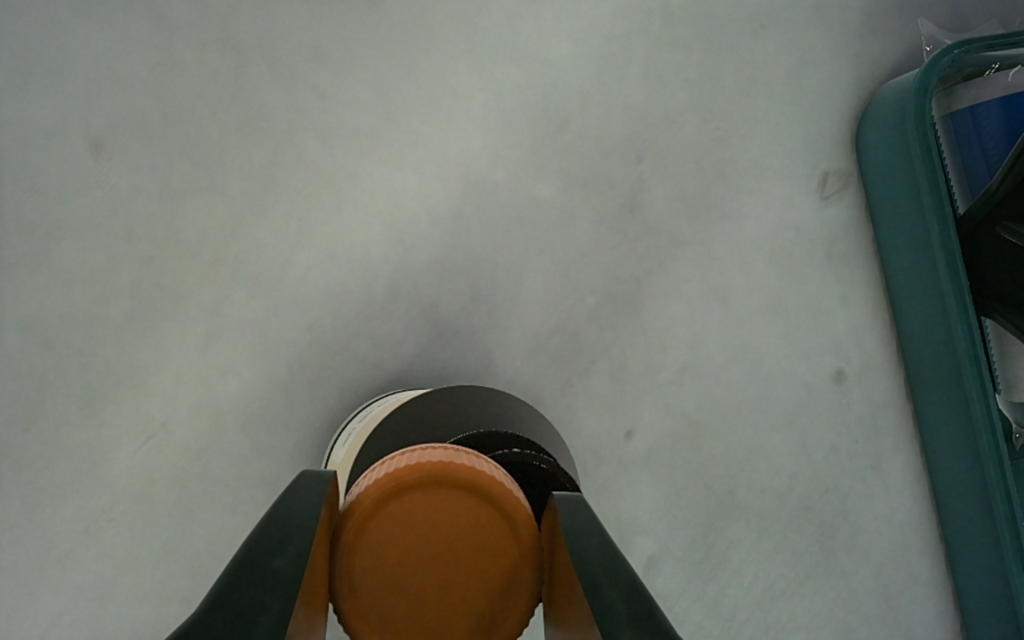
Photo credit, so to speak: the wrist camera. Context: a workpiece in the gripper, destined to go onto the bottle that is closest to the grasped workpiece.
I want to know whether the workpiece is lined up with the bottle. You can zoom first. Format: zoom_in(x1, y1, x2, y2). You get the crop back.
zoom_in(170, 10, 800, 640)
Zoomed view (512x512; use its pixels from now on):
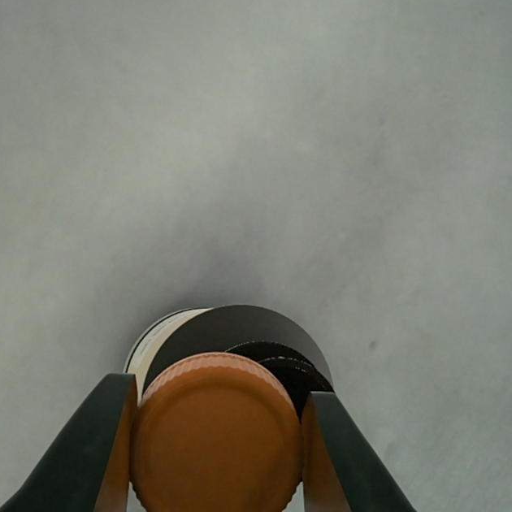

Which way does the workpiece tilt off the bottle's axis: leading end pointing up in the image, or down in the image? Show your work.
Leading end at x=215, y=434
10 mm back along its center line: x=216, y=447
If it were straight, that would be at x=226, y=442
The difference has a component of 4.4 px down in the image
At about 6.15 px/mm, that's 4.4 / 6.15 = 0.7 mm
Its back end leans asin(0.7 / 10) = 4° that way, so its leading end points up in the image
Answer: Up

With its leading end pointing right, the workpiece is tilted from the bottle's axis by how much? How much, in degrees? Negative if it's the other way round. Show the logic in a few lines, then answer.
Leading end at x=215, y=434
10 mm back along its center line: x=216, y=447
If it were straight, that would be at x=226, y=442
The difference has a component of 10.6 px left
At about 5.96 px/mm, that's 10.6 / 5.96 = 1.8 mm
Its back end leans asin(1.8 / 10) = 10° that way, so its leading end points right
Answer: +10

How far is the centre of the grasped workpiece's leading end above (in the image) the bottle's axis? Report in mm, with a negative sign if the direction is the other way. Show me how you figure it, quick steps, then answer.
Leading end at x=215, y=434, bottle at x=281, y=422
Gap along the axis ≈ 5.1 mm
Pushed straight on, it lands at x=210, y=430
Its miss has a component of 6.1 px down in the image
Scale that way ≈ 5.48 px/mm
Offset = 6.1 / 5.48 = 1.1 mm
Answer: -1.1

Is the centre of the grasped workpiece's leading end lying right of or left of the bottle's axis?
Left

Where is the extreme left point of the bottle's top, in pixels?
x=218, y=424

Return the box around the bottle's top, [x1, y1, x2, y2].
[219, 358, 341, 487]

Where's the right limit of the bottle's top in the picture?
x=342, y=420

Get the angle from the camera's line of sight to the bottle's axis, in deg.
17 degrees

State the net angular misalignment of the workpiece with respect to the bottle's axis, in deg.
11 degrees
